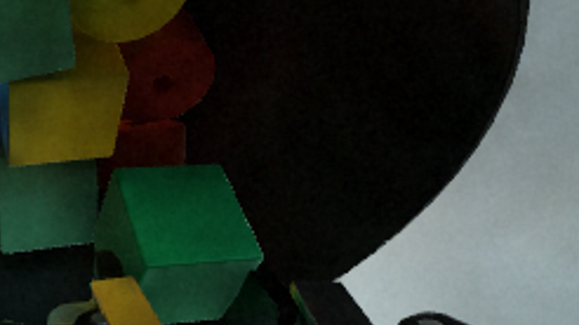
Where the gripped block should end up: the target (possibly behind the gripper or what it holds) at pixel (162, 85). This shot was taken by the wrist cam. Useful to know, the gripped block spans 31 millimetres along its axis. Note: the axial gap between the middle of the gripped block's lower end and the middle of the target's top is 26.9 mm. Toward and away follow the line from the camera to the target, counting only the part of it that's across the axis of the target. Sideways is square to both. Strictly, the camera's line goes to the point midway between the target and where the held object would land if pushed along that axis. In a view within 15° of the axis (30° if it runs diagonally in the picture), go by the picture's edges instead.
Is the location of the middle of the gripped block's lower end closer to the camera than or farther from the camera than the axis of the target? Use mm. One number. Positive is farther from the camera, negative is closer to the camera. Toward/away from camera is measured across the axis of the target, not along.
14.8

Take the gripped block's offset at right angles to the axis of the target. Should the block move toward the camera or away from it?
toward

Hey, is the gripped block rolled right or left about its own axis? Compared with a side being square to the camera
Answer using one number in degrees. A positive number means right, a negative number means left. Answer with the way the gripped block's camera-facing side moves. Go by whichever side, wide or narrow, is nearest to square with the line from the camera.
27

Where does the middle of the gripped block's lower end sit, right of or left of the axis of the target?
left

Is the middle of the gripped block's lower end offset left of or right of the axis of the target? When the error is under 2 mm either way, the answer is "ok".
left

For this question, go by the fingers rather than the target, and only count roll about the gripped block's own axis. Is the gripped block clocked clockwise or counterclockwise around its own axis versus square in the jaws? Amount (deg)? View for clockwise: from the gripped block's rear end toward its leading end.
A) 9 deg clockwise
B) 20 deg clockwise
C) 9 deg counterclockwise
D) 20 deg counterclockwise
A

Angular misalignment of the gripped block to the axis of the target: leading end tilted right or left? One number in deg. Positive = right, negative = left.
0
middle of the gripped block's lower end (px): (153,201)
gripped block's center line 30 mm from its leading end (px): (185,291)
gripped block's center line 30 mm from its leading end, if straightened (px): (186,291)
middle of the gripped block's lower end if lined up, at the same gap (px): (193,151)
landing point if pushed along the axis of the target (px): (128,135)
